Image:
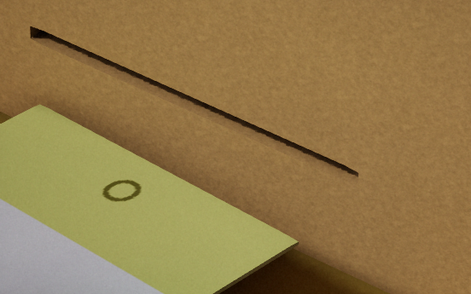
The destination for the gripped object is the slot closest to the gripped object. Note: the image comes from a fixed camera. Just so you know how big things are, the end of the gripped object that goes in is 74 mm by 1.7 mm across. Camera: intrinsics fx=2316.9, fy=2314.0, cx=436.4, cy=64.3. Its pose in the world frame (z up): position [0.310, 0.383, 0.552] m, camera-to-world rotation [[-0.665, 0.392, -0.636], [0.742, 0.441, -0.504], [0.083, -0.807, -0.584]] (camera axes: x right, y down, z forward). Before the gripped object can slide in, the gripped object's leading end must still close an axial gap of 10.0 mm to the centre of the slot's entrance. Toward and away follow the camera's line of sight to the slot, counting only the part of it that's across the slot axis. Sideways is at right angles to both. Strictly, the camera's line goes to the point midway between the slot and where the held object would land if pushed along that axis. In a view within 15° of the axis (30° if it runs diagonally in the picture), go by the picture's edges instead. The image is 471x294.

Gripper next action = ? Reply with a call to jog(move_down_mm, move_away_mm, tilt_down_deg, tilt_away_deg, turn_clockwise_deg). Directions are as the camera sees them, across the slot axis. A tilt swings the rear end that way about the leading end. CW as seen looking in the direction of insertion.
jog(-6.6, -6.4, 8, -9, 9)
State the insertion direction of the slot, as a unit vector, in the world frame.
[-0.98, -0.19, 0.00]
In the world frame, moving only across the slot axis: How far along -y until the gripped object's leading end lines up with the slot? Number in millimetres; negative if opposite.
1
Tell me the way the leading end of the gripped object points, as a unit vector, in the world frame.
[-1.00, 0.02, 0.04]
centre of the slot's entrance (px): (188, 103)
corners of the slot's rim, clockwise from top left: (30, 24), (358, 171), (357, 186), (30, 39)
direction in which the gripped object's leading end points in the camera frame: [0.69, -0.42, 0.60]
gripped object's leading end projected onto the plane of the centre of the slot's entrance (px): (194, 144)
